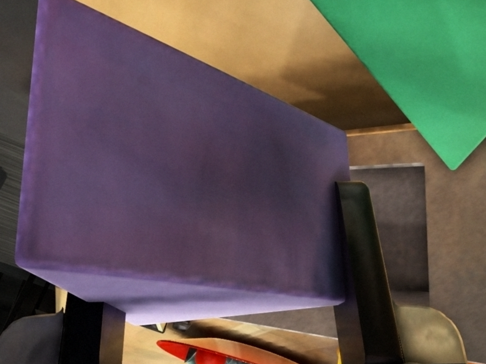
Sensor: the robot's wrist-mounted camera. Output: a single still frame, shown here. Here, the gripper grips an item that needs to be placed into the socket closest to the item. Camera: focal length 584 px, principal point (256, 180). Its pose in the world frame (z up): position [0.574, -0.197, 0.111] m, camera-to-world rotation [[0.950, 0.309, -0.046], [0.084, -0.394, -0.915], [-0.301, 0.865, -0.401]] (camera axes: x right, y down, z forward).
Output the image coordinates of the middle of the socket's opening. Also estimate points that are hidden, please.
(310, 232)

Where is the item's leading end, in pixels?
(229, 239)

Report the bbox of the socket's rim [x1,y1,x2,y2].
[221, 161, 429, 310]

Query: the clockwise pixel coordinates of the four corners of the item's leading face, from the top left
(139, 197), (348, 130), (364, 303), (135, 326)

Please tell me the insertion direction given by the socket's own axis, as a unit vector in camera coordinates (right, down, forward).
[0.66, 0.00, 0.75]

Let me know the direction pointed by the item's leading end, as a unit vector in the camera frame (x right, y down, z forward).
[0.66, 0.20, 0.73]

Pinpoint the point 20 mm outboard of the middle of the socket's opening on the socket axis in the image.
(269, 236)

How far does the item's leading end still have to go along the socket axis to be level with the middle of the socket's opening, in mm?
39 mm

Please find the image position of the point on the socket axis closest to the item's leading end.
(221, 242)

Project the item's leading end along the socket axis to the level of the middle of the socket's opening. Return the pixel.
(318, 229)

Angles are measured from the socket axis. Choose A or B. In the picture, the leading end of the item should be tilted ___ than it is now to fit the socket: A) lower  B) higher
B

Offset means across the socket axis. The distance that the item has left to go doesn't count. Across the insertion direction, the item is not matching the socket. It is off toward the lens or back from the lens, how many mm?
Toward the lens, 3 mm.

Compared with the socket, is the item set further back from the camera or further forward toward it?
Further forward

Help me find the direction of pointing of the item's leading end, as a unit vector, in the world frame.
[0.65, -0.69, -0.31]

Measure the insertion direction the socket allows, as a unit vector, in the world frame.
[0.59, -0.63, -0.50]

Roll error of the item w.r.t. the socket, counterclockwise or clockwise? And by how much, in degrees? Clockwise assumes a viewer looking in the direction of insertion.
counterclockwise, 11 deg

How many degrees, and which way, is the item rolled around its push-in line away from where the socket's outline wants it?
11° counterclockwise.

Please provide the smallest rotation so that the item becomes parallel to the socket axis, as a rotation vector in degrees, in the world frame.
[8, 8, 0]
